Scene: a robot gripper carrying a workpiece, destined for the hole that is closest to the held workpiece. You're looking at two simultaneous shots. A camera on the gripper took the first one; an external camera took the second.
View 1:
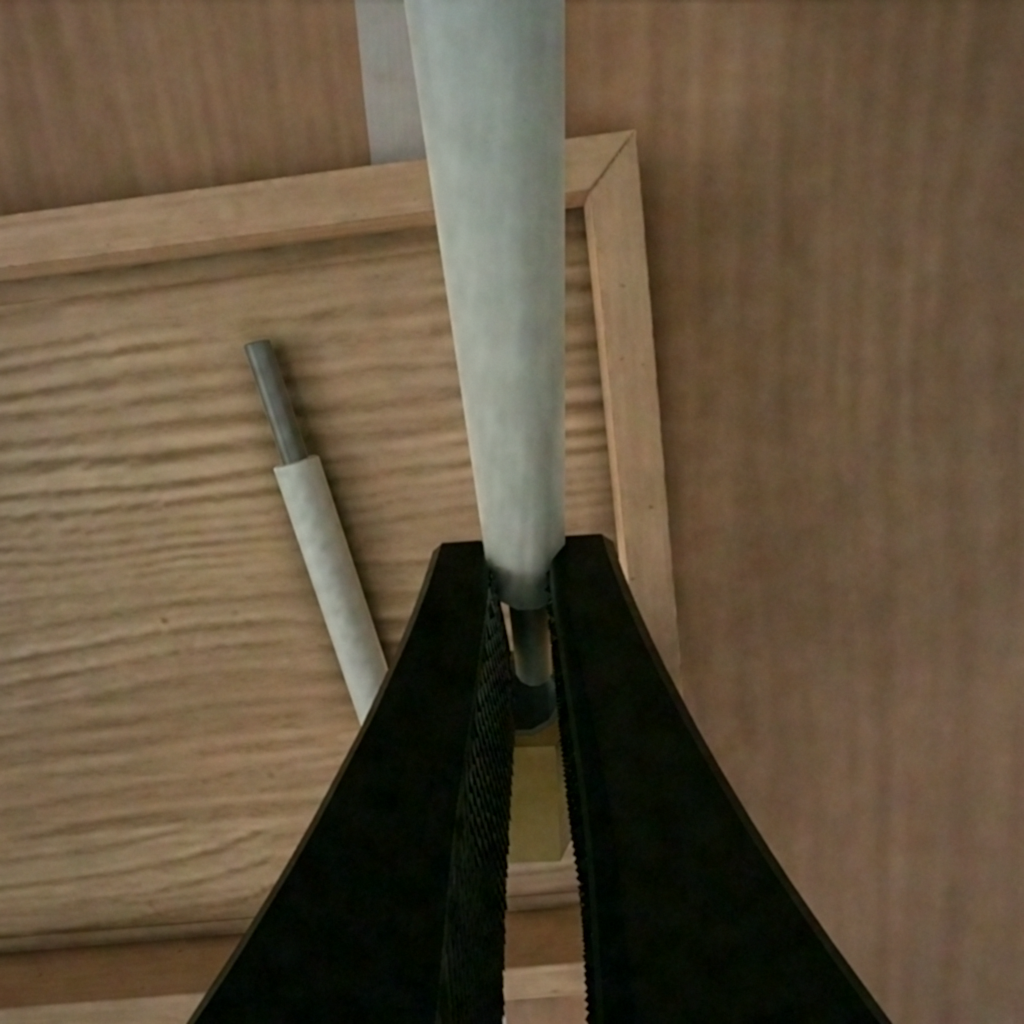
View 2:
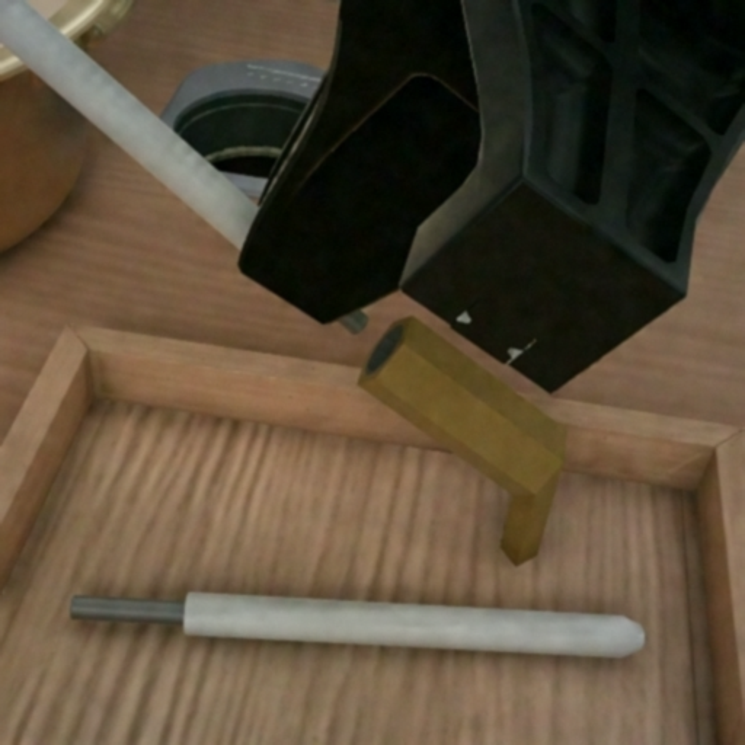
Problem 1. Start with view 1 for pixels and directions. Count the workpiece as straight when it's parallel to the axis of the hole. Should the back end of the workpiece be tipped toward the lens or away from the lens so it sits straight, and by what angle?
Away from the lens, 6°
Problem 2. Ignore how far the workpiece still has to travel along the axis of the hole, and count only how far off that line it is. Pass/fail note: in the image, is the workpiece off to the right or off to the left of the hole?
Off to the right
